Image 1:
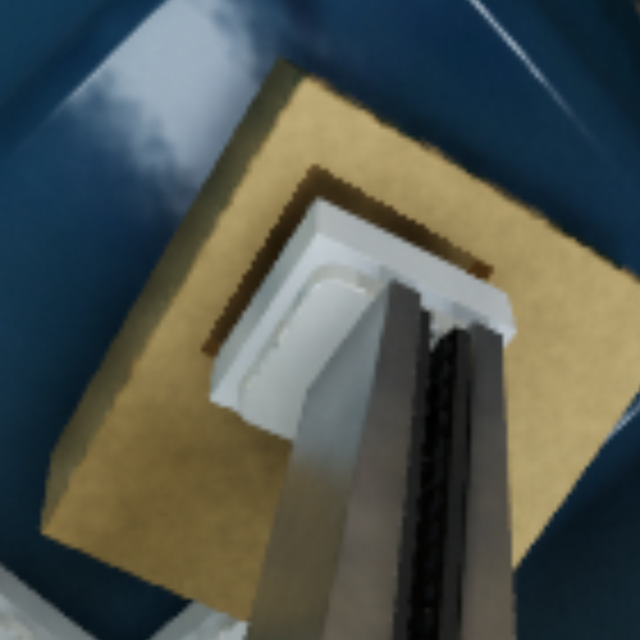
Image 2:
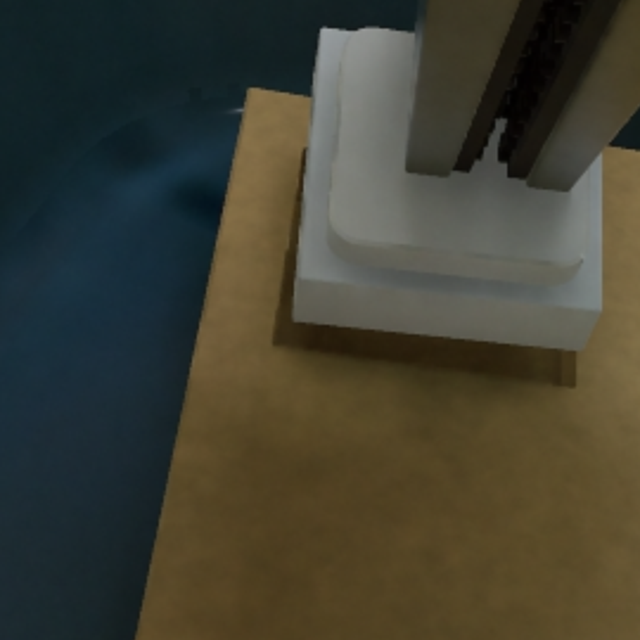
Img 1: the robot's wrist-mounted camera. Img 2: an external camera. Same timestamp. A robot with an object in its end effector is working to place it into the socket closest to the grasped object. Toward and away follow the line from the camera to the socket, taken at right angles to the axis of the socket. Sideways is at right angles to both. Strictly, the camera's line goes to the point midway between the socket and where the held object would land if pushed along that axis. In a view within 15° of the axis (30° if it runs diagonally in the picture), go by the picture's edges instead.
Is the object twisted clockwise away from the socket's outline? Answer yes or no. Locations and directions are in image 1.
No
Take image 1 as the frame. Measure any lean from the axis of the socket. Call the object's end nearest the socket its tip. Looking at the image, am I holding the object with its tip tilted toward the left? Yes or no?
No
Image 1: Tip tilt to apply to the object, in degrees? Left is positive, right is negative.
+14.4°
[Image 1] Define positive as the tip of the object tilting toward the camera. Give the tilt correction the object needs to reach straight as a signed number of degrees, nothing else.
-9.9
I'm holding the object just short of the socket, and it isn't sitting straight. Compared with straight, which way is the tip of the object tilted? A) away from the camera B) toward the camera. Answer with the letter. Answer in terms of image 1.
B
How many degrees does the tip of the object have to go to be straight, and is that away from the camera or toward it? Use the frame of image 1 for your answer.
9.9°, away from the camera
